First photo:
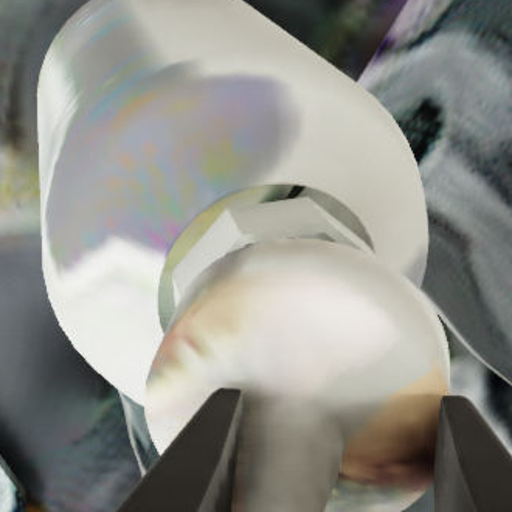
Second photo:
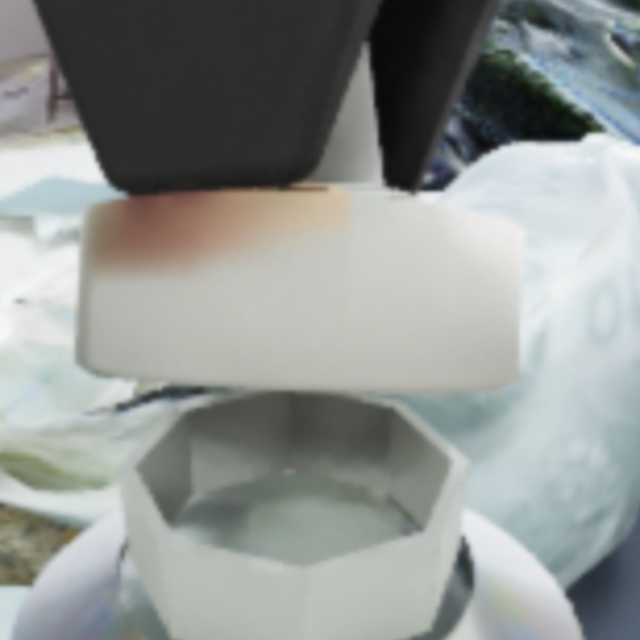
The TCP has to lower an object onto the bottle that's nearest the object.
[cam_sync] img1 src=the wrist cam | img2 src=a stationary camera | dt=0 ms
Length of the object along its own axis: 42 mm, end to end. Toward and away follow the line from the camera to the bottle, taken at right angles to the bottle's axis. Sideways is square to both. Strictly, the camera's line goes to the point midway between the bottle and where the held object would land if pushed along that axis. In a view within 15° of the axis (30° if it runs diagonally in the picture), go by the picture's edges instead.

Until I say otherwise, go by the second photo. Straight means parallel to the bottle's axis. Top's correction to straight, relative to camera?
25.1° toward the camera.
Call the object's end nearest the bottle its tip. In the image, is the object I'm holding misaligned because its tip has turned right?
No
